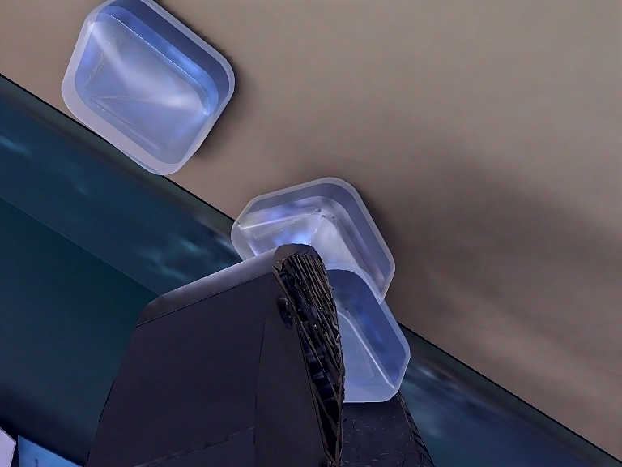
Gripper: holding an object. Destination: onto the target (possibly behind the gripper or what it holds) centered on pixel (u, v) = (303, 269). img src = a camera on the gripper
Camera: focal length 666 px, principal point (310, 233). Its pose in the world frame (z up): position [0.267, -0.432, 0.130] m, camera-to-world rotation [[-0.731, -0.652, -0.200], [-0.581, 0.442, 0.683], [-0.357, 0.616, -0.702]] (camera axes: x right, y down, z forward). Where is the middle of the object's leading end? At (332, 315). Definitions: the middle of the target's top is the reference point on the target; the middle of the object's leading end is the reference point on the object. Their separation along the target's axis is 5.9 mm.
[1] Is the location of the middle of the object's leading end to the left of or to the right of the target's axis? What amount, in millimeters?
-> 12.2 mm right

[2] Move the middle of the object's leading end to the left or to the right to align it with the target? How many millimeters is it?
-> 12.2 mm left

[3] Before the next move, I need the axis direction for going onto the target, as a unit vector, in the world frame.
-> [0.00, 0.00, -1.00]

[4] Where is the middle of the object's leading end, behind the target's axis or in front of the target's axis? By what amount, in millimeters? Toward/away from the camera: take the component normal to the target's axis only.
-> 3.7 mm behind

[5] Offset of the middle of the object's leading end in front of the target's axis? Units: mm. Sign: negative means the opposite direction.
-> -3.7

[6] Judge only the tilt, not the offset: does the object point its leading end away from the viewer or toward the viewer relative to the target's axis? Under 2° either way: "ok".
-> ok

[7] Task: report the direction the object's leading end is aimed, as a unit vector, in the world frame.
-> [0.00, -0.01, -1.00]

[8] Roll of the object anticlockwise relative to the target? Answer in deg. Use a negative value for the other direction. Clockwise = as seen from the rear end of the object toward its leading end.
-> -1

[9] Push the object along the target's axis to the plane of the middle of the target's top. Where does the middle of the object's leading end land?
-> (340, 299)

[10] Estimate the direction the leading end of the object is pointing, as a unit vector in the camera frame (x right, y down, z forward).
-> [0.37, -0.62, 0.69]

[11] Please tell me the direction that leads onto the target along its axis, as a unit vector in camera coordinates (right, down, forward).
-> [0.36, -0.62, 0.70]
